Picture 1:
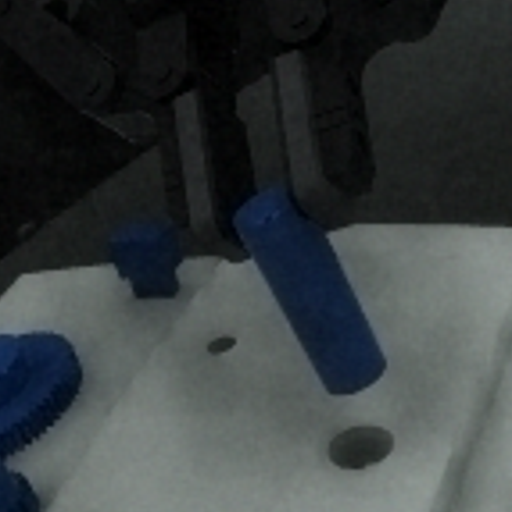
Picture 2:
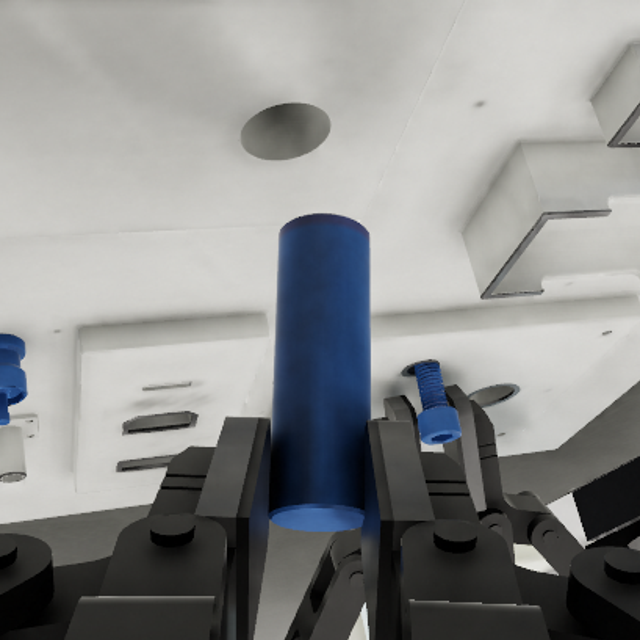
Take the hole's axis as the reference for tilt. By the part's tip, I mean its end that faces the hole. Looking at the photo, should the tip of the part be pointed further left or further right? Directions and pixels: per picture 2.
It should be pointed further left.
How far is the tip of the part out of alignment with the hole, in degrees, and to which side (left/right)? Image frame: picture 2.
13 degrees, right
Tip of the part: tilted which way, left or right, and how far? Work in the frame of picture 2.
13° to the right
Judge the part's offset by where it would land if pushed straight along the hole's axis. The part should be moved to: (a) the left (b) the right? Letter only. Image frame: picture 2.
a
